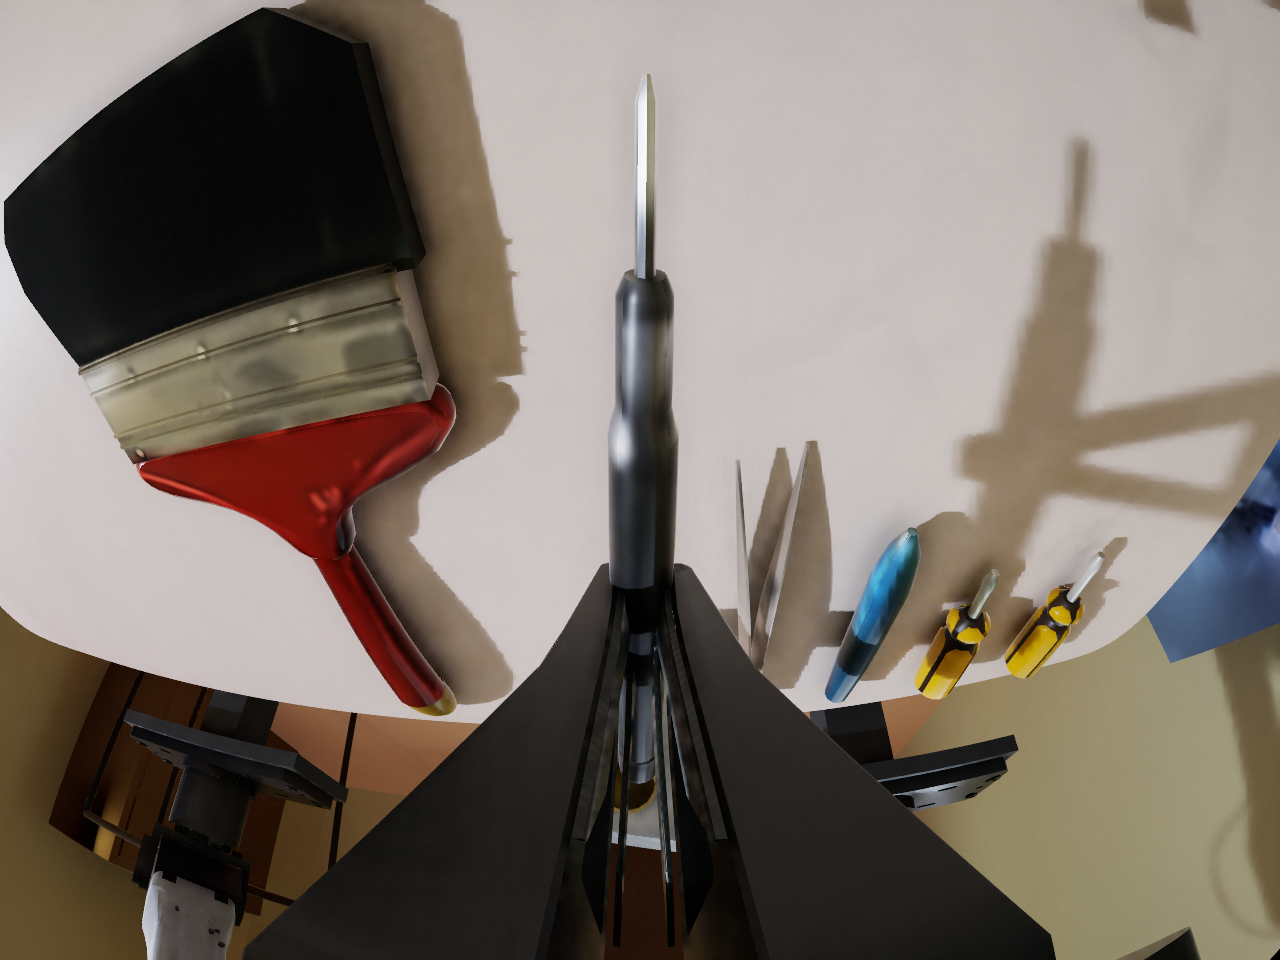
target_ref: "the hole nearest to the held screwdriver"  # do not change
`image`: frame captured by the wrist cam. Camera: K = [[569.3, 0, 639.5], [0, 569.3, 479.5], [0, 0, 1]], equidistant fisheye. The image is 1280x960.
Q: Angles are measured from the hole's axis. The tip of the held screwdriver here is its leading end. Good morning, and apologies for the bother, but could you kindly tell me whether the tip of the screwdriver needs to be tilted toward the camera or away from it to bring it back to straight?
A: Away
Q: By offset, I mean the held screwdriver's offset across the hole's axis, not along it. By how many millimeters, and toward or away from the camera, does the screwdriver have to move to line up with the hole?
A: 1.7 mm toward the camera.
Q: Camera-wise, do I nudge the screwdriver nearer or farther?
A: nearer
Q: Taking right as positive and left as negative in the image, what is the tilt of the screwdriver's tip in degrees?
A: -5°
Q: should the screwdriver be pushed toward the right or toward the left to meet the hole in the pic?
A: toward the left
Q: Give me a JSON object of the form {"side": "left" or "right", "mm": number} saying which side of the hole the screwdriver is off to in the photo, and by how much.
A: {"side": "right", "mm": 3.9}
